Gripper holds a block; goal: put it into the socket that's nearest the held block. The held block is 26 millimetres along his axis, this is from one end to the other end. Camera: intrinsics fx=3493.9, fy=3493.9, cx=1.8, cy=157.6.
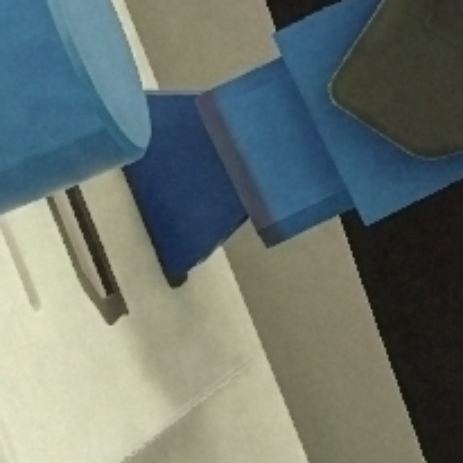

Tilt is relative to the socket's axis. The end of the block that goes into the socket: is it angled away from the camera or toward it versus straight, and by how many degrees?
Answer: Toward the camera, 5°

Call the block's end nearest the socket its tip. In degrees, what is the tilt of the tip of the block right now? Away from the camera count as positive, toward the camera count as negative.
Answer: -5°

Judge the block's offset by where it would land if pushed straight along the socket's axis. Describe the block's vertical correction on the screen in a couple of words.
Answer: Move it up

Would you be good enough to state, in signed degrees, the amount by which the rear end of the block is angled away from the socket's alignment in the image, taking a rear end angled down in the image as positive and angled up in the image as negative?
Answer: -4°

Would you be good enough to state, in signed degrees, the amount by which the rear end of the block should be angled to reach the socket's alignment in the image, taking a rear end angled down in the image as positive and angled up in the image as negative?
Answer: +4°
